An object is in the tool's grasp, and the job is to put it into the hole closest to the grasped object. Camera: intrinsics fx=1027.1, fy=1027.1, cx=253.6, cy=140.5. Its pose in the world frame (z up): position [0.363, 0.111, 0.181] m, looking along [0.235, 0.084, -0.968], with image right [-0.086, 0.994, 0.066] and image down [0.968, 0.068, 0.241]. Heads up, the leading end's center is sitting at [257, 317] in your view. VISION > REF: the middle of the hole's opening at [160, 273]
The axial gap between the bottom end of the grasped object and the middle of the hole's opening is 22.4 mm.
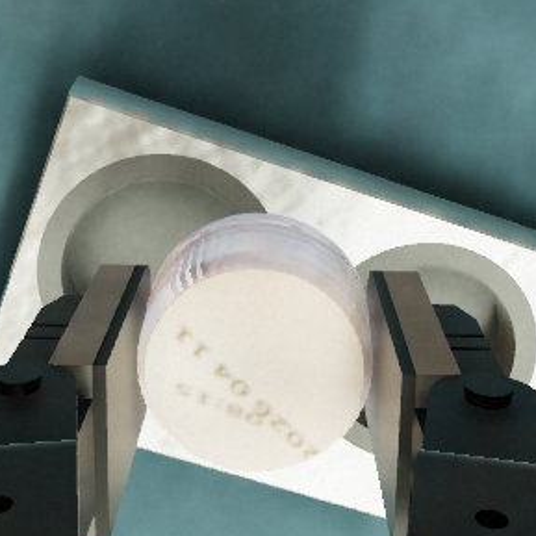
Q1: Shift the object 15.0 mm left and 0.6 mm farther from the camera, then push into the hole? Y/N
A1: No. Swing the object's back end 4.8 degrees right, pivoting on its leading end. Then make that move, and slide it straight in.
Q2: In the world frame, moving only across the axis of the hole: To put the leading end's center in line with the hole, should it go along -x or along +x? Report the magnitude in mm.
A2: 2.5 mm +x
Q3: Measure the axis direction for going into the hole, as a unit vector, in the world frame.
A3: [0.00, 0.00, -1.00]
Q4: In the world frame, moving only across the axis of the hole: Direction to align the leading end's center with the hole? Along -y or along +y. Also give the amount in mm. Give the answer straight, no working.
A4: 14.8 mm -y
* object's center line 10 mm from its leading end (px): [256, 345]
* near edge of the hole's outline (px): [154, 177]
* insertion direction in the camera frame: [-0.07, -0.24, 0.97]
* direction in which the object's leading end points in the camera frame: [0.02, -0.22, 0.98]
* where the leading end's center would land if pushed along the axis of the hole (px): [248, 264]
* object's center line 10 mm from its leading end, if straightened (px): [262, 346]
